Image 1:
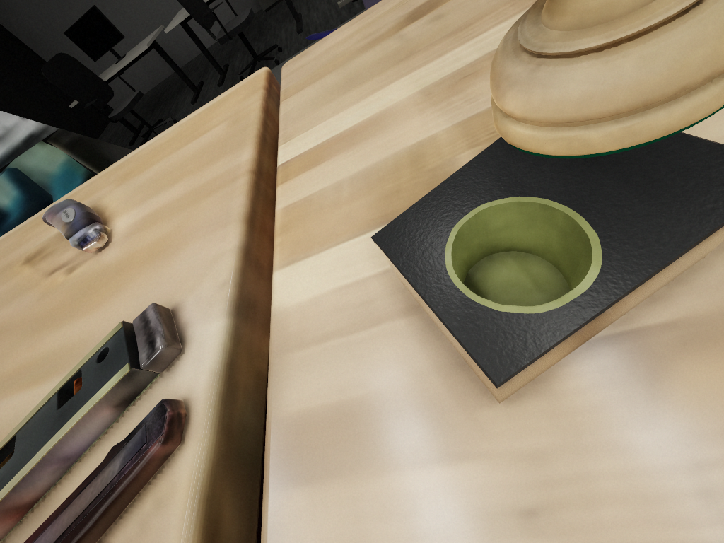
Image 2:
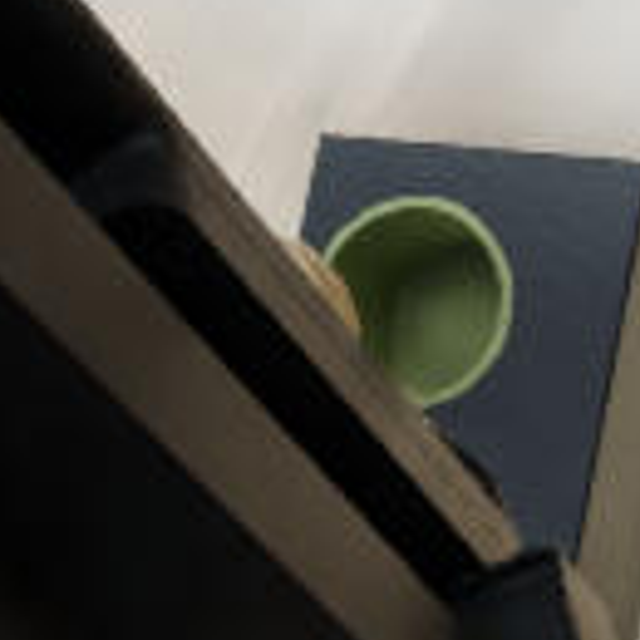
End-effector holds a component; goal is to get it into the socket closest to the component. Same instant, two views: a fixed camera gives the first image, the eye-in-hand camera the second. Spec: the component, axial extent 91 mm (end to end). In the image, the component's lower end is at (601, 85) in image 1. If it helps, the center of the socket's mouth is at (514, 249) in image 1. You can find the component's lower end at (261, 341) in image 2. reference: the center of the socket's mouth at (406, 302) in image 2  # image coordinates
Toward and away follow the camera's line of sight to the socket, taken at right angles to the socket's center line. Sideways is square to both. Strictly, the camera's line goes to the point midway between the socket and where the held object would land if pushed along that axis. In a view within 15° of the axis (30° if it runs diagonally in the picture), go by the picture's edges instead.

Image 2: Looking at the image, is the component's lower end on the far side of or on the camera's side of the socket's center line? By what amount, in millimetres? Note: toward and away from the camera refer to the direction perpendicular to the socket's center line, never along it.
1.6 mm to the far side

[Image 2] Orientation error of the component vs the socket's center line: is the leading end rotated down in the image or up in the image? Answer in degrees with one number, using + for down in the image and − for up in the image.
6

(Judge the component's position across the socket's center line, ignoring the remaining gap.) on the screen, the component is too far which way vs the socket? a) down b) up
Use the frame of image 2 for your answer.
a

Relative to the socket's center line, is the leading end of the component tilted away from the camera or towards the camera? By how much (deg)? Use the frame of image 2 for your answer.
5° away

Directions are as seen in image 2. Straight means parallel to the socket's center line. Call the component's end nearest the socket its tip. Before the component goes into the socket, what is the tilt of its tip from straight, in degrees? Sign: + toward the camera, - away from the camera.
-5°

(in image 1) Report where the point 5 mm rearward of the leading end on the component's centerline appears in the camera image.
(605, 51)

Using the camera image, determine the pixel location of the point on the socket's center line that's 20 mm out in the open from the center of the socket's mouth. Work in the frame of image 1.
(516, 198)

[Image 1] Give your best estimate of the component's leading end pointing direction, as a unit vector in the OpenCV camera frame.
[0.52, 0.46, 0.72]

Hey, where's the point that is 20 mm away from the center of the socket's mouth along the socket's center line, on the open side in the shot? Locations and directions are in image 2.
(349, 281)

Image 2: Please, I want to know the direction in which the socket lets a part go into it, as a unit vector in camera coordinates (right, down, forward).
[0.58, 0.19, 0.79]

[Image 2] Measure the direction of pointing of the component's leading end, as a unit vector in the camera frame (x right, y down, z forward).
[0.48, 0.27, 0.83]

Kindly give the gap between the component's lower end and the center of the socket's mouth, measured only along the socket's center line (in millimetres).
36.6

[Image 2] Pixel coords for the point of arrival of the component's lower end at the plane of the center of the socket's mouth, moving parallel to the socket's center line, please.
(376, 371)

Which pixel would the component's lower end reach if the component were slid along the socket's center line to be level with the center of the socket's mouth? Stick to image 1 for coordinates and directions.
(562, 226)
